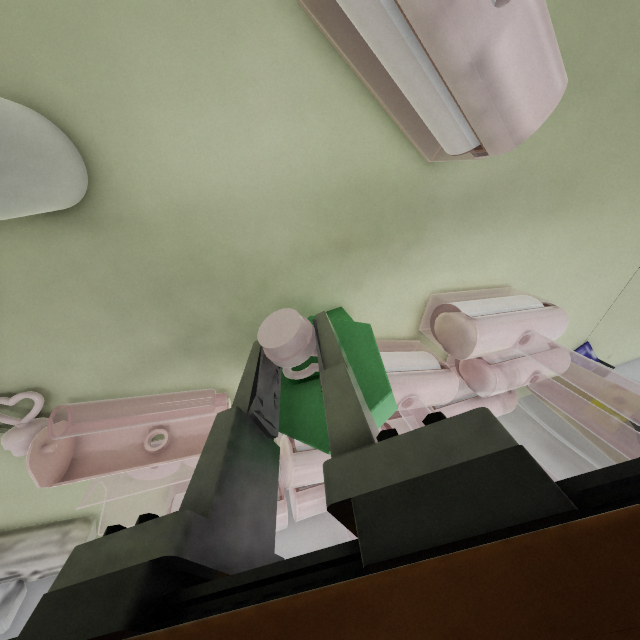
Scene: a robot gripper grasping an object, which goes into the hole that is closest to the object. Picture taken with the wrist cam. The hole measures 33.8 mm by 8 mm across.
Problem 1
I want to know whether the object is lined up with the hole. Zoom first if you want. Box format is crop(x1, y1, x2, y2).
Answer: crop(260, 290, 380, 410)
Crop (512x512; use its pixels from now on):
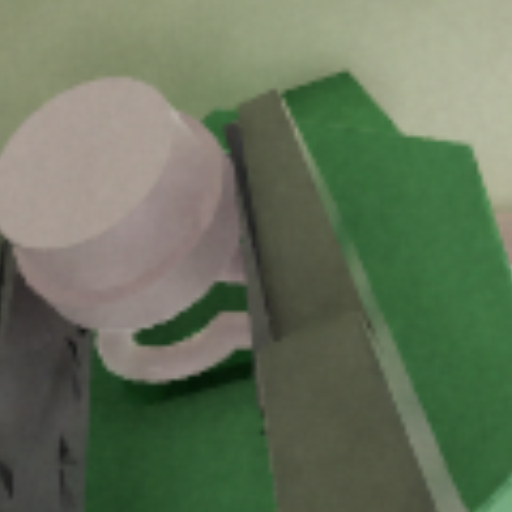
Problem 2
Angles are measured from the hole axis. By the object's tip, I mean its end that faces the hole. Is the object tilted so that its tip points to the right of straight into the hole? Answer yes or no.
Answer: yes
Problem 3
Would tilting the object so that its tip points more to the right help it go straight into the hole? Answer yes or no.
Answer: no
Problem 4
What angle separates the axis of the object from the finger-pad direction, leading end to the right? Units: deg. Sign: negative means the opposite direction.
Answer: 0
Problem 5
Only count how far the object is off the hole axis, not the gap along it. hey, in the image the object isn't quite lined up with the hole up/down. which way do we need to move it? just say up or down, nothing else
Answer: up
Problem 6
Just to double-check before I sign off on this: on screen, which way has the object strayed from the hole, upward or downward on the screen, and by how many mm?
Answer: Downward, 1.6 mm
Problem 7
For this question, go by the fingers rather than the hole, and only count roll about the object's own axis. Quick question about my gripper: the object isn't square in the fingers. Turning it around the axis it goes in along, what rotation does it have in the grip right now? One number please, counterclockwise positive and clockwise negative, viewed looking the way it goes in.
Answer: -6°
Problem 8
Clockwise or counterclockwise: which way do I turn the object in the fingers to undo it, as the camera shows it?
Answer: counterclockwise
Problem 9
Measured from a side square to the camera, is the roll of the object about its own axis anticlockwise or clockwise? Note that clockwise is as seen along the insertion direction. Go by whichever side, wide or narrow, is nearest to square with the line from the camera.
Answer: clockwise
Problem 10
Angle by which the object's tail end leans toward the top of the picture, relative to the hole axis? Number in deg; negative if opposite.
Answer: 4
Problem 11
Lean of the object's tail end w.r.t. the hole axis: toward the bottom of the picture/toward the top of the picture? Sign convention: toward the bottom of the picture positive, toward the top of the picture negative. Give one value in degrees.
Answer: -4
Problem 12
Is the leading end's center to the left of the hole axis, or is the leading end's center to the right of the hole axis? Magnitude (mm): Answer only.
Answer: right, 1.0 mm
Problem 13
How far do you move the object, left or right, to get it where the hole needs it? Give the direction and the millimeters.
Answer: 1.0 mm left
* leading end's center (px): [246, 350]
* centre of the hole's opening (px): [246, 346]
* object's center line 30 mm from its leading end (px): [127, 214]
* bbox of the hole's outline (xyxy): [119, 288, 380, 405]
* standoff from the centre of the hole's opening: 2.6 mm
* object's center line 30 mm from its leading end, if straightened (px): [135, 232]
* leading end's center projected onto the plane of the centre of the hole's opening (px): [253, 358]
